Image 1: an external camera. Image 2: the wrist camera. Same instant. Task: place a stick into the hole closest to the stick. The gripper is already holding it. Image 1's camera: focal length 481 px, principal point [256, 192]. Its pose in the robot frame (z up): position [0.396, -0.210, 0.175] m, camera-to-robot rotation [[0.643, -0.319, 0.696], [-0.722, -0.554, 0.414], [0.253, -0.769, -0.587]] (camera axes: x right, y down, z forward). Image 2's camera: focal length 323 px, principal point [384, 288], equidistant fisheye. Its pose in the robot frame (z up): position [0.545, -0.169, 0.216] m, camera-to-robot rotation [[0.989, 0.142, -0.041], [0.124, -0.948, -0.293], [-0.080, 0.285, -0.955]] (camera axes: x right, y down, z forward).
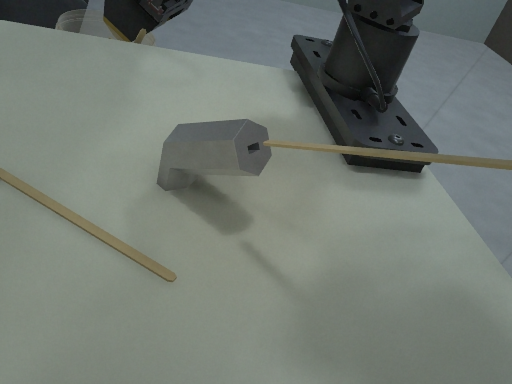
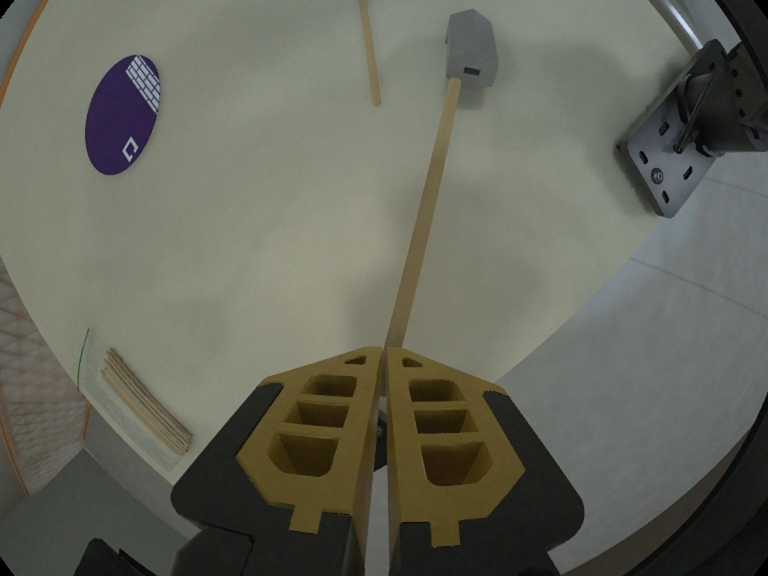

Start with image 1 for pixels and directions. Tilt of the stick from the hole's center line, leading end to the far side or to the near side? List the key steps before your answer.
Leading end at [265, 142]
50 mm back along its center line: [356, 150]
If it were straight, that would be at [363, 139]
The difference has a component of 5.8 px to the near side
At about 1.32 px/mm, that's 5.8 / 1.32 = 4.4 mm
Its rear end leans asin(4.4 / 50) = 5° that way, so its leading end points to the far side
Answer: Far side
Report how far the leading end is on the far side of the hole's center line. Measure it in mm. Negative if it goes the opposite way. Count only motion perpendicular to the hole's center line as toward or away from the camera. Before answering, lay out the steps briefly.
Image 1: leading end at [265, 142], hole at [253, 148]
Image 2: leading end at [455, 78], hole at [471, 71]
Let g be the gap along the axis, d the offset away from image 1's camera, and s the offset downward in image 1
s ≈ -2.4 mm
In image 1 it looks 5.4 mm out along the axis: 0.74 g + 0.67 d = 5.4
In image 2 it looks -7.7 mm across the axis (right is positive): 0.89 d - 0.45 s = -7.7
Solving: g = 16.2 mm, d = -9.9 mm
Answer: -9.9
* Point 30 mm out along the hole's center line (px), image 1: [302, 147]
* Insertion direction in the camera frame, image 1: [-0.74, -0.05, 0.67]
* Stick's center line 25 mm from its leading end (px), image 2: [448, 113]
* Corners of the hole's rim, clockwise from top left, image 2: [464, 66], [480, 70], [479, 76], [463, 72]
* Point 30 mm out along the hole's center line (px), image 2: [473, 107]
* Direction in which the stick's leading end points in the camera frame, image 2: [0.25, -0.95, 0.21]
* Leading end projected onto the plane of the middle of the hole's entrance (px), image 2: [456, 61]
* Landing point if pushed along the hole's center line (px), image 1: [239, 143]
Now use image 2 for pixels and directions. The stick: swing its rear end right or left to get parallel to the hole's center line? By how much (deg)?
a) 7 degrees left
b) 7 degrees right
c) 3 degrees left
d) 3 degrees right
b
